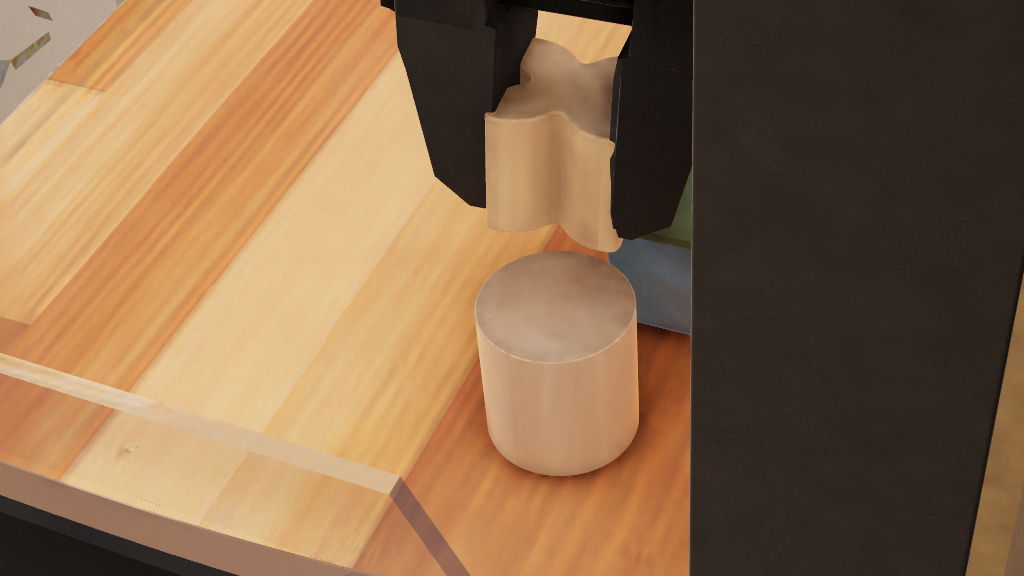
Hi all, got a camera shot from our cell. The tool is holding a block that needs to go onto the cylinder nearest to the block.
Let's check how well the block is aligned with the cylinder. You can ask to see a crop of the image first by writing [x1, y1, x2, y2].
[360, 10, 810, 460]
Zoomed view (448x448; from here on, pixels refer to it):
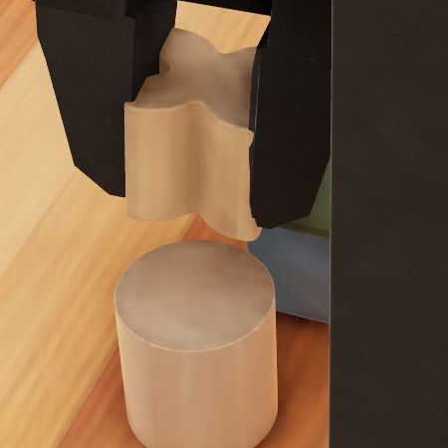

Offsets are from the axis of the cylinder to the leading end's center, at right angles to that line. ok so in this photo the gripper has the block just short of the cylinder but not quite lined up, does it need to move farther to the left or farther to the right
farther to the left

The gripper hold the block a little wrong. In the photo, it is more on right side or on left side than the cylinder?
Right side

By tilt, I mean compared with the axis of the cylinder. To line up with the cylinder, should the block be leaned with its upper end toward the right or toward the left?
Its upper end should be leaned toward the left.

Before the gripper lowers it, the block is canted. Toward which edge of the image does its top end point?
Right

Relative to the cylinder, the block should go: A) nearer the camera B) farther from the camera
A

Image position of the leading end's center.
(208, 189)

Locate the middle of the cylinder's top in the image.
(194, 292)

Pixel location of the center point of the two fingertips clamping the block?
(207, 176)

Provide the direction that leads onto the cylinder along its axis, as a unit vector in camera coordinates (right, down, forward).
[0.07, 0.73, 0.69]

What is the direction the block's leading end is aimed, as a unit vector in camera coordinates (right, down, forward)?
[0.00, 0.73, 0.68]

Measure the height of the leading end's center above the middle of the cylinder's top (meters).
0.010 m

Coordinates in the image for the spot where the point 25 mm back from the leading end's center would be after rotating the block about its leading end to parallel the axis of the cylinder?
(201, 78)
